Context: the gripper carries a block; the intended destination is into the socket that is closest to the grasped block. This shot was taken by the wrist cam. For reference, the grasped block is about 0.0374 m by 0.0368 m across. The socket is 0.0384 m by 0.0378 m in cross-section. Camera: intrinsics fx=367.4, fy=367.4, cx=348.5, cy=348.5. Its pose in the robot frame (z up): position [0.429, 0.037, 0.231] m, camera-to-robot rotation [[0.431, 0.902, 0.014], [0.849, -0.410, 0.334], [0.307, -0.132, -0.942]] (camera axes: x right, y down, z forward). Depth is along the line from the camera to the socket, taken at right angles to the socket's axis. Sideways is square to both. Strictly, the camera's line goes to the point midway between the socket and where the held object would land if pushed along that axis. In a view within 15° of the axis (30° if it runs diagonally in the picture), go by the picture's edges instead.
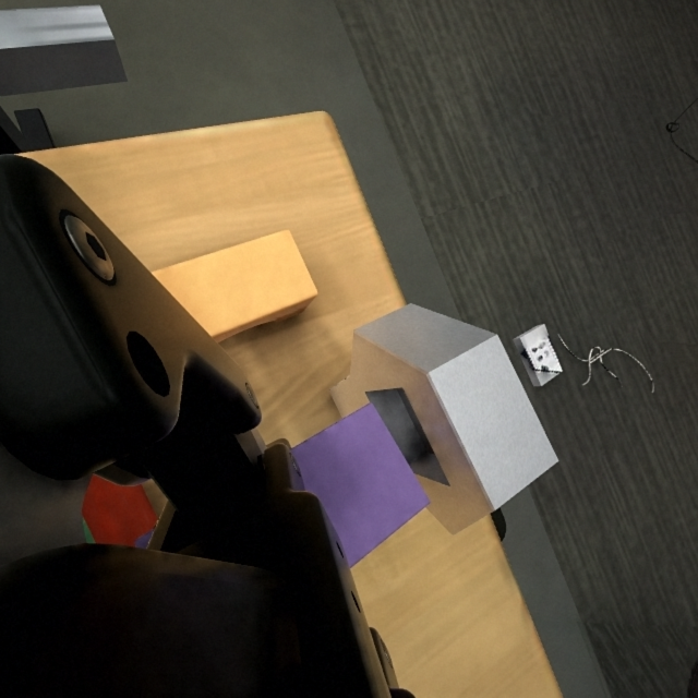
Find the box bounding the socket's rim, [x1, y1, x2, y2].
[364, 387, 450, 486]

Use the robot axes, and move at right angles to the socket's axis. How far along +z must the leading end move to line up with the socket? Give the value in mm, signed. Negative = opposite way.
-3.7

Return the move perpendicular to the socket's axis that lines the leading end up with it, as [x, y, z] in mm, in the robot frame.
[-1.8, 0.0, -3.7]

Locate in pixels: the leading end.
[378, 457]

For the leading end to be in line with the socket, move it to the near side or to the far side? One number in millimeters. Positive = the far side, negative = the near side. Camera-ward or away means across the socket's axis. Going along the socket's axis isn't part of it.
3.0

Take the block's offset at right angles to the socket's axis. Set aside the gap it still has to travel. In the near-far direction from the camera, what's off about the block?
It's too near the camera.

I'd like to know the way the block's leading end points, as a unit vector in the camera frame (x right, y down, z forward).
[0.81, -0.39, 0.45]

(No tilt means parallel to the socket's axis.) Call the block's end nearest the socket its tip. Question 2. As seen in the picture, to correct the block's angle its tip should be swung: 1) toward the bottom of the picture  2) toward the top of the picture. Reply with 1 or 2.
1

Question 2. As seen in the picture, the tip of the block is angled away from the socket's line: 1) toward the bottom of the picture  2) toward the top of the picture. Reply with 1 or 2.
2

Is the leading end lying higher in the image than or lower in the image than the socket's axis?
Lower

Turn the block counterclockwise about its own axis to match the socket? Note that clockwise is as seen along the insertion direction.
No

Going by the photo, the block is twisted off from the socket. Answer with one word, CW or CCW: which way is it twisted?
CCW

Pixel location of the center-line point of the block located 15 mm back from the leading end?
[345, 479]

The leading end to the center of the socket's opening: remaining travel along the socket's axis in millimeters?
14.0 mm

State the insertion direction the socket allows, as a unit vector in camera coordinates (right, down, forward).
[0.85, -0.41, 0.33]

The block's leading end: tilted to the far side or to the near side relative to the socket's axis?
Far side

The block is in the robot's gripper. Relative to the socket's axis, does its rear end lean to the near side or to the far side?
Near side

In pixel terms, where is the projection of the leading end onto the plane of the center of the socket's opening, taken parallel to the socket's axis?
[408, 438]

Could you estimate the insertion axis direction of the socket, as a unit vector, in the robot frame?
[0.00, 1.00, 0.00]

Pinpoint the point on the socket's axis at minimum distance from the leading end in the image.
[372, 451]

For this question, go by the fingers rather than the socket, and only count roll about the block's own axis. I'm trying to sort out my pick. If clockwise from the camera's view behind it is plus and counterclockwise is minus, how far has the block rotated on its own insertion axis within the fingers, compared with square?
-14°

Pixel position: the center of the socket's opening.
[402, 433]

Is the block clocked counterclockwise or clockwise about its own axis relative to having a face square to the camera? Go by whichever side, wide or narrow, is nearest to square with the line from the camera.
Clockwise
